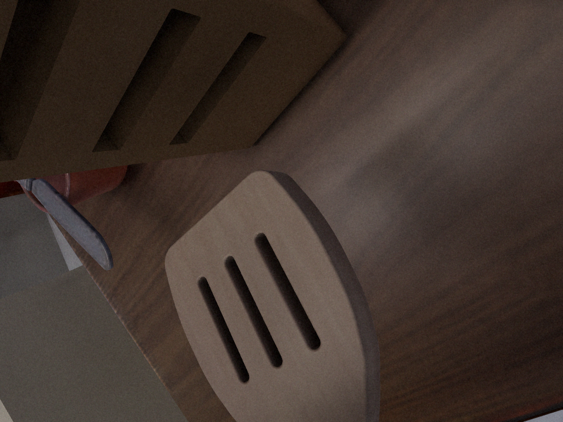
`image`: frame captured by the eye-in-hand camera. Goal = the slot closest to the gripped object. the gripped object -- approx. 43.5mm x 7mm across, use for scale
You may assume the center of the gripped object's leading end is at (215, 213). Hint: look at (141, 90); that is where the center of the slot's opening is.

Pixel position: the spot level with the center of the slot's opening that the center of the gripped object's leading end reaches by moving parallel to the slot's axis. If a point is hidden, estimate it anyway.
(130, 95)
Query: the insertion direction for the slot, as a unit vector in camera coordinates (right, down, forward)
[-0.59, -0.79, 0.15]
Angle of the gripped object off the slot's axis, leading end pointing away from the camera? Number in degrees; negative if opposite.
+9
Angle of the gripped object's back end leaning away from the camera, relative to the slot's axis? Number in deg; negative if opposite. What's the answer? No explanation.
-9
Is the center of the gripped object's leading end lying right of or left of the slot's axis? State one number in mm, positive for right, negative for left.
-2.8
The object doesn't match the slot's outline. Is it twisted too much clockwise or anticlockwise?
clockwise
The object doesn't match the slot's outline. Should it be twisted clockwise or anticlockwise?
anticlockwise
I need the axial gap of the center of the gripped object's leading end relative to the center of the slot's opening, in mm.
36.7
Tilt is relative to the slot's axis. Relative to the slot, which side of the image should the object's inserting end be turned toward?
Left
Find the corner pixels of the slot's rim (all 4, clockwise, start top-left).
(171, 7), (201, 17), (120, 149), (91, 152)
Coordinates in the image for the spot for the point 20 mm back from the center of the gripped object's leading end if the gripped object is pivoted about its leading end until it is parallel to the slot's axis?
(266, 284)
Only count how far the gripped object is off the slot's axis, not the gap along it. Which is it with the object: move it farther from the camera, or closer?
Move it farther from the camera, 0.9 mm.
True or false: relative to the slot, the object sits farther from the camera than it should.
False
